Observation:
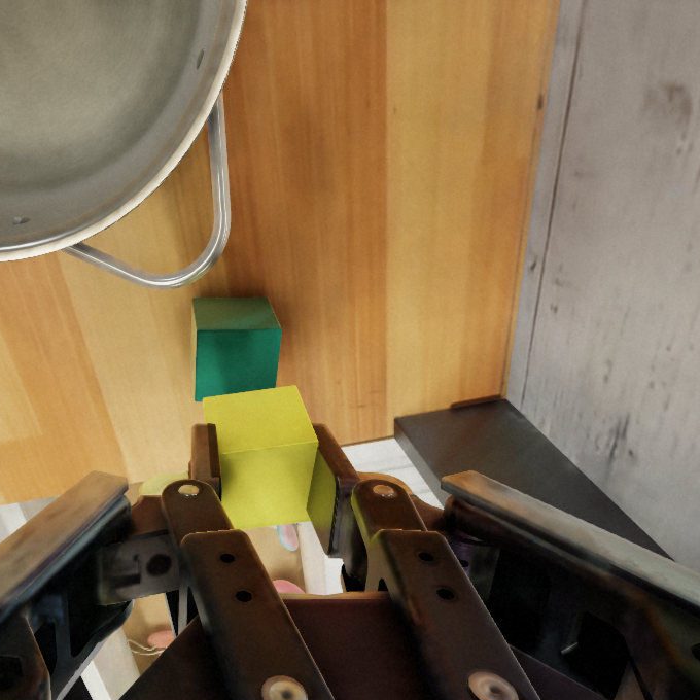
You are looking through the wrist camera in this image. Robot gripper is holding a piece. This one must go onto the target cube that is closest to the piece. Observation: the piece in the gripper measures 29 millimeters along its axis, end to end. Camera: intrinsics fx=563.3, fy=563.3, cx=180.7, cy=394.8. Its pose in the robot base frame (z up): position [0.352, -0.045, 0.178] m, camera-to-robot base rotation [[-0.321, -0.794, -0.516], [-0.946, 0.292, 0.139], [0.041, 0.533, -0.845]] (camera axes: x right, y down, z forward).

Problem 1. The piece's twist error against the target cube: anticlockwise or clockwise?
The twist error is anticlockwise.
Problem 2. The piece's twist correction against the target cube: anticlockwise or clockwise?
The twist correction is clockwise.
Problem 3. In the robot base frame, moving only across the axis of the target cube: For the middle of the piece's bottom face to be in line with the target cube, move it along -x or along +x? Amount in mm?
+x, 8 mm
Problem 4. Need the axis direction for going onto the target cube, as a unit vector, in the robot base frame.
[0.00, 0.00, -1.00]
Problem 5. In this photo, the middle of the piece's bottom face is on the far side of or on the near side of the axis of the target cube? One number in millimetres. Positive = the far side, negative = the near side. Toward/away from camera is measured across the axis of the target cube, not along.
8
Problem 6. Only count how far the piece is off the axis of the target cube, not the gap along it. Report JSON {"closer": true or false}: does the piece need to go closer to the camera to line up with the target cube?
{"closer": true}
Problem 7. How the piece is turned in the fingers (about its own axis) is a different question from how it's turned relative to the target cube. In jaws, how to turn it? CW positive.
+9°
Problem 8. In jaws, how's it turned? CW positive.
-9°
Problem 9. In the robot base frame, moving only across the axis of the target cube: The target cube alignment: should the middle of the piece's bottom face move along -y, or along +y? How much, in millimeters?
0 mm
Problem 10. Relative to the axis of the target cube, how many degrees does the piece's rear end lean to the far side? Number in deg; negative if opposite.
-1
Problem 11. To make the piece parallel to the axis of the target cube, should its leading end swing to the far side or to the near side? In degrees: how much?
near side, 1°
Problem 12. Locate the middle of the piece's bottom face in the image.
(252, 428)
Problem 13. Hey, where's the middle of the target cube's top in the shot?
(237, 367)
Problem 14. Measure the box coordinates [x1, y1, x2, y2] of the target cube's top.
[194, 329, 283, 403]
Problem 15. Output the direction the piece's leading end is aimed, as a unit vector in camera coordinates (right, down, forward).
[-0.03, -0.53, 0.85]
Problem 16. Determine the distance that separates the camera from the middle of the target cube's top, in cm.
20.0 cm
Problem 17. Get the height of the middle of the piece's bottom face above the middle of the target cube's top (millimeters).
27 mm
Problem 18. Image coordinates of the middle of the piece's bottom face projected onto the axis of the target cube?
(247, 409)
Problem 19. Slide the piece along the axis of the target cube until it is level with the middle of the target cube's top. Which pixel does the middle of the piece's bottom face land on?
(241, 385)
